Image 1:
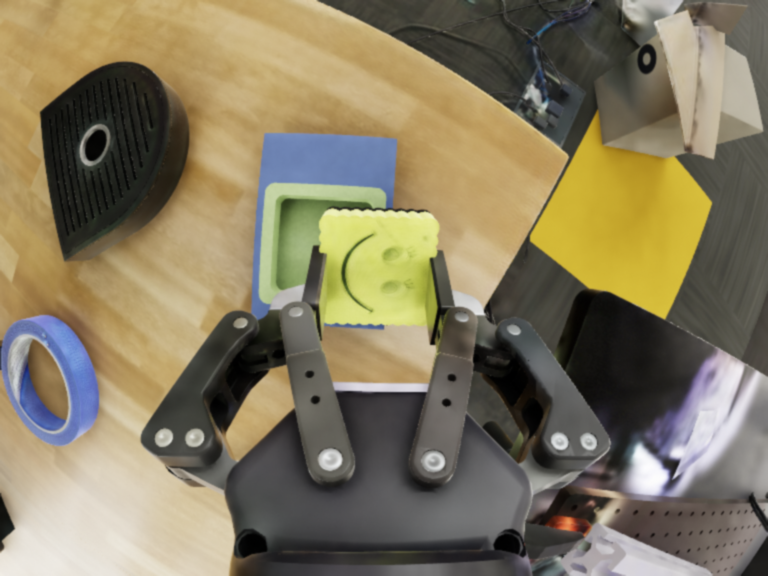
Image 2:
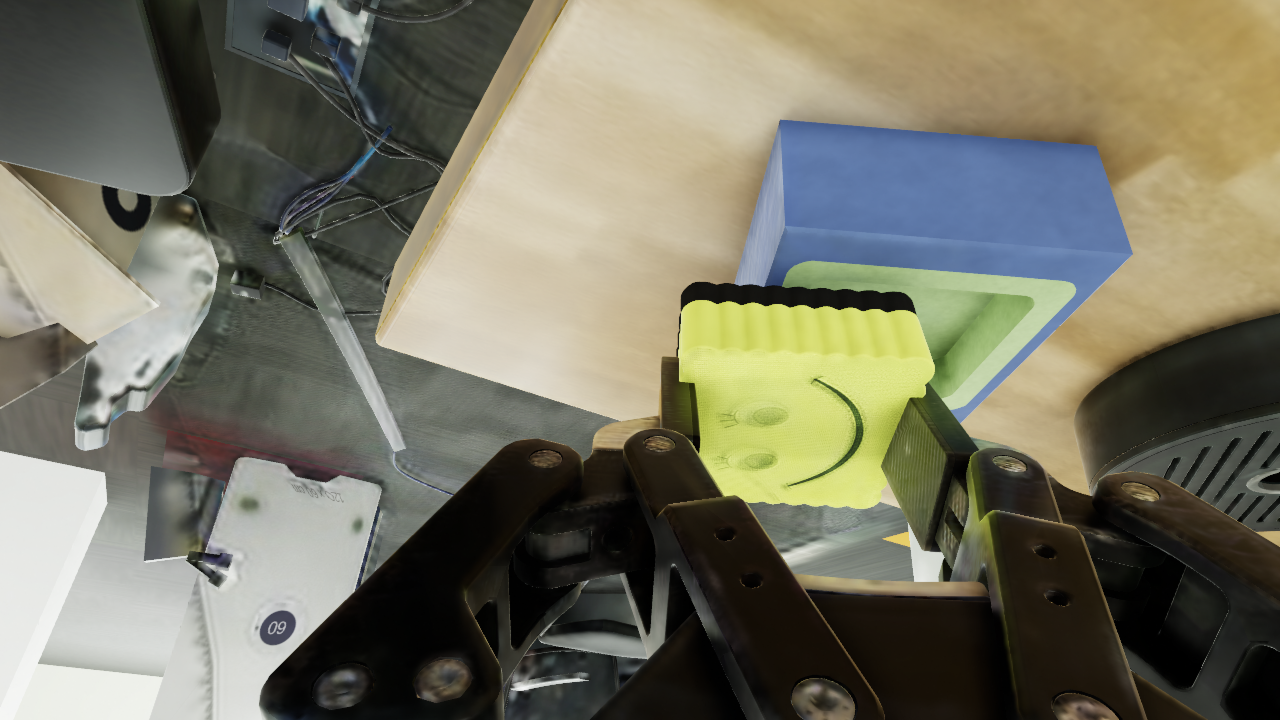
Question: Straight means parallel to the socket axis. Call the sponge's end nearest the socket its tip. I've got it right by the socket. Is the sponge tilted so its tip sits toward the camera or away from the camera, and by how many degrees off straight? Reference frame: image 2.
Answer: Tip away from the camera, 15.9°

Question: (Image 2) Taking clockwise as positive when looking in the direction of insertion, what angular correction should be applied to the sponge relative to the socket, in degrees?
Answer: 2.3°

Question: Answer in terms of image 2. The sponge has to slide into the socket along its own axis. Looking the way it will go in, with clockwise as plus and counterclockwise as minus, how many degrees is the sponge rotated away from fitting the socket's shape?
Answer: -2.3°

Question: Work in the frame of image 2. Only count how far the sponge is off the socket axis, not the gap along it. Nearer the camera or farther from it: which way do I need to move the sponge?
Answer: Farther from it.

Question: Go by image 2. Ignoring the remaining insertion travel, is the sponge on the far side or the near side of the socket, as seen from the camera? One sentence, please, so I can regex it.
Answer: It is on the near side.

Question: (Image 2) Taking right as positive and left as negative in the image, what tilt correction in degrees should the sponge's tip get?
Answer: 4.9°

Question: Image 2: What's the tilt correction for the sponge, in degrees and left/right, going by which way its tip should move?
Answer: 4.9° right

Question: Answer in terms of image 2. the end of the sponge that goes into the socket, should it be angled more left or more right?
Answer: right

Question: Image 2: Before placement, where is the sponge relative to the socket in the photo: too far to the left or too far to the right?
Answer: It's too far to the left.
